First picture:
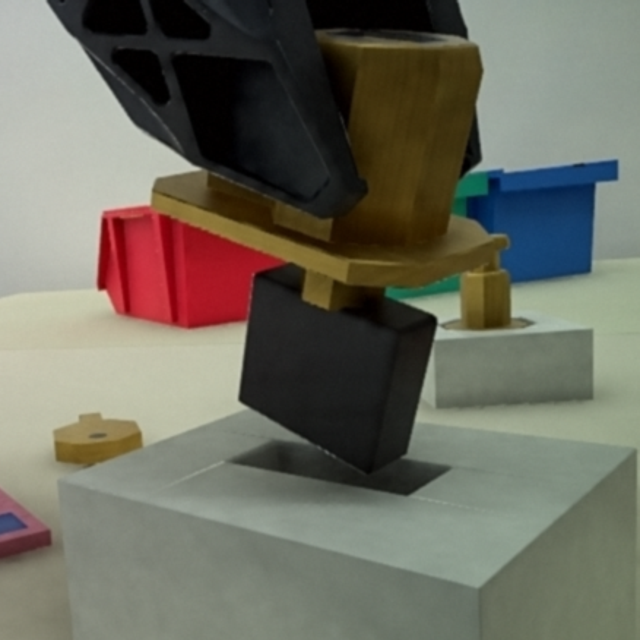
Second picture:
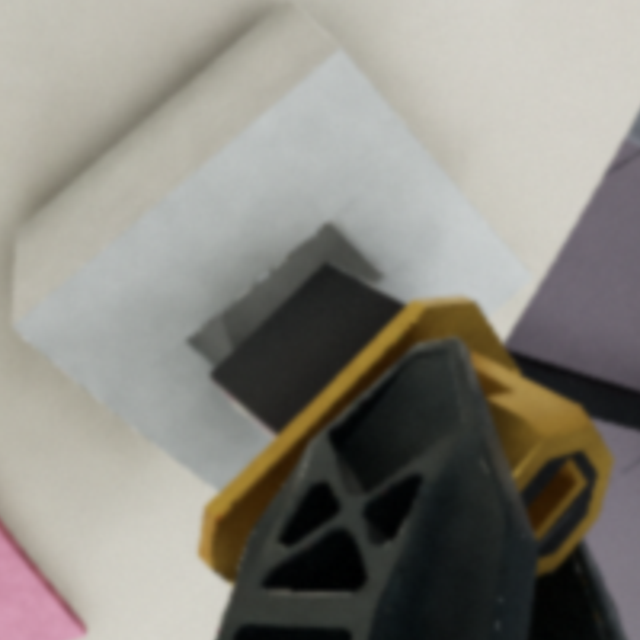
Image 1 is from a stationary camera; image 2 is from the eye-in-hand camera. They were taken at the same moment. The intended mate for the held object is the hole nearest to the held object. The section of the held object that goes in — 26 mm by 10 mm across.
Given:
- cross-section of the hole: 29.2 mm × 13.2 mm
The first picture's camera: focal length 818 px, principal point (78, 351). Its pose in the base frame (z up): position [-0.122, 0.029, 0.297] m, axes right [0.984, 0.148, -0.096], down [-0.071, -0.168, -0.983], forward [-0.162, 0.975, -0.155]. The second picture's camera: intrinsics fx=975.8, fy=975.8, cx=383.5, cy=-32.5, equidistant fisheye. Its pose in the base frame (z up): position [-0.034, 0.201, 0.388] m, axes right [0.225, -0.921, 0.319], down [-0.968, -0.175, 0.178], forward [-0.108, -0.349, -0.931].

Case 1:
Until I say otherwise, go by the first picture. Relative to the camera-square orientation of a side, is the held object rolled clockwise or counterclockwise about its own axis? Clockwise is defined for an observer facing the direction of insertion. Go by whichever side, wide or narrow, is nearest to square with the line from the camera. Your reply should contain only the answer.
clockwise

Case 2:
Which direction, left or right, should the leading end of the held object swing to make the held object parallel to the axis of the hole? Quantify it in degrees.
10.9° right

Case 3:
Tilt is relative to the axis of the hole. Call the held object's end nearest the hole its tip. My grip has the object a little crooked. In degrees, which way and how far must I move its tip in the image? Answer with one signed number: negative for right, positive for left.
-10.9°

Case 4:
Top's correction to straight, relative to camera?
15.6° away from the camera.

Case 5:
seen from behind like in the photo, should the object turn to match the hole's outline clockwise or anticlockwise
anticlockwise

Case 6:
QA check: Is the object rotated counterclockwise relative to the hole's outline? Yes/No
No

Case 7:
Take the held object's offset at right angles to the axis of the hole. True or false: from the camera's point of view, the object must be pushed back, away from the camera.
False
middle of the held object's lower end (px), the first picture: (316, 429)
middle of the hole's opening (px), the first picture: (333, 463)
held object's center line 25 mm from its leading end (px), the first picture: (343, 278)
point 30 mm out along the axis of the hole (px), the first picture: (323, 268)
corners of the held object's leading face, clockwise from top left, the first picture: (233, 403), (274, 386), (409, 457), (367, 480)
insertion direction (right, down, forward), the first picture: [0.10, 0.98, 0.16]
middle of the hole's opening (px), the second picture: (288, 308)
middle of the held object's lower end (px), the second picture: (281, 334)
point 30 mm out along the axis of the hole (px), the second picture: (342, 417)
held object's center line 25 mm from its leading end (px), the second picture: (379, 401)
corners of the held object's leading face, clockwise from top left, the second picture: (203, 373), (325, 256), (354, 297), (238, 411)
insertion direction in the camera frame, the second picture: [-0.32, -0.18, 0.93]
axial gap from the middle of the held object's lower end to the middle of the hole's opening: 5.1 mm
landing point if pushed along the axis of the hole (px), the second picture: (274, 318)
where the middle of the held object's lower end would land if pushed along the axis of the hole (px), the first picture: (318, 460)
